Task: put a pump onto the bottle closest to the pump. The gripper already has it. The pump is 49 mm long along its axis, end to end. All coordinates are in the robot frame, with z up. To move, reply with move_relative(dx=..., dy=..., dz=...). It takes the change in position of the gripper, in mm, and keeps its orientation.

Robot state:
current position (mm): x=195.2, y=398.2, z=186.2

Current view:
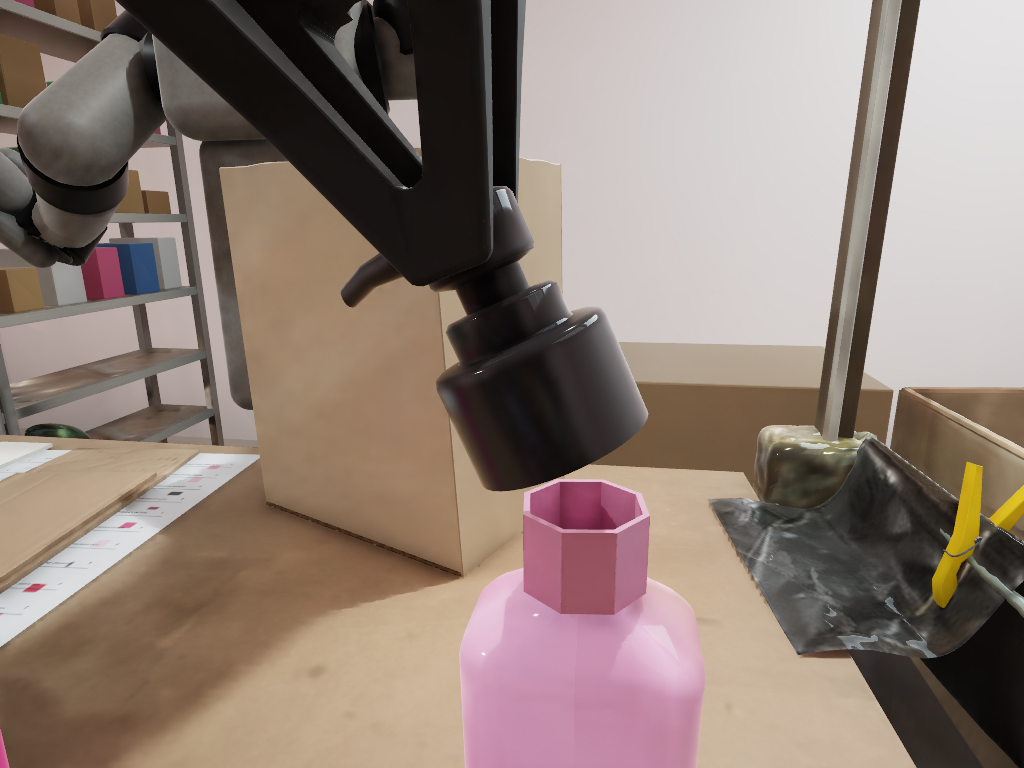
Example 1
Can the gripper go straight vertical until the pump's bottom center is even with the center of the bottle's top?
move_relative(dx=0.0, dy=0.0, dz=-19.8)
